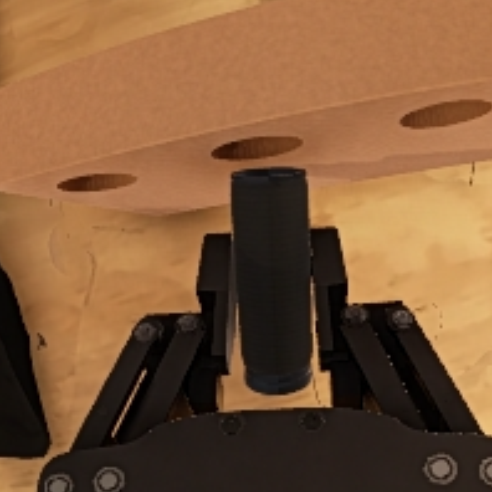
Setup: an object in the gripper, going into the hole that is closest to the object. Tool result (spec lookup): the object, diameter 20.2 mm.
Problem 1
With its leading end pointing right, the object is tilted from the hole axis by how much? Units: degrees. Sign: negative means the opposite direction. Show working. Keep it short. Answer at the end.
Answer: Leading end at (268, 171)
50 mm back along its center line: (276, 351)
If it were straight, that would be at (294, 367)
The difference has a component of 15.6 px left
At about 3.77 px/mm, that's 15.6 / 3.77 = 4.1 mm
Its back end leans asin(4.1 / 50) = 5° that way, so its leading end points right
Answer: 5

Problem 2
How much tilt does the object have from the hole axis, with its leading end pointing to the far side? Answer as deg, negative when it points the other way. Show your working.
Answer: If it were straight, the object would be seen about 79° from end-on
It's seen about 97° from end-on
Its back end leans 97 - 79 = 18° to the far side, so its leading end points to the near side
Answer: -18

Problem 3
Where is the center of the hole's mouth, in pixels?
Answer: (257, 148)

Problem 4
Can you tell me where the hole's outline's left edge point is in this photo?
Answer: (211, 155)

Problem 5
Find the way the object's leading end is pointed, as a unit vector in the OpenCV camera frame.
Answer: [-0.05, -0.97, -0.24]

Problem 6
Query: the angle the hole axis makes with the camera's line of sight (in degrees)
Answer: 77°

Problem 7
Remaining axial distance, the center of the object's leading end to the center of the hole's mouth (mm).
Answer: 5.8 mm

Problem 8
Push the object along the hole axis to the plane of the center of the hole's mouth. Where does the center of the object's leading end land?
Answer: (265, 149)

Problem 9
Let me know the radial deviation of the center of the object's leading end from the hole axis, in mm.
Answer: 3.2 mm

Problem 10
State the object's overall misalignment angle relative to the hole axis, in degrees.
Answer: 19°
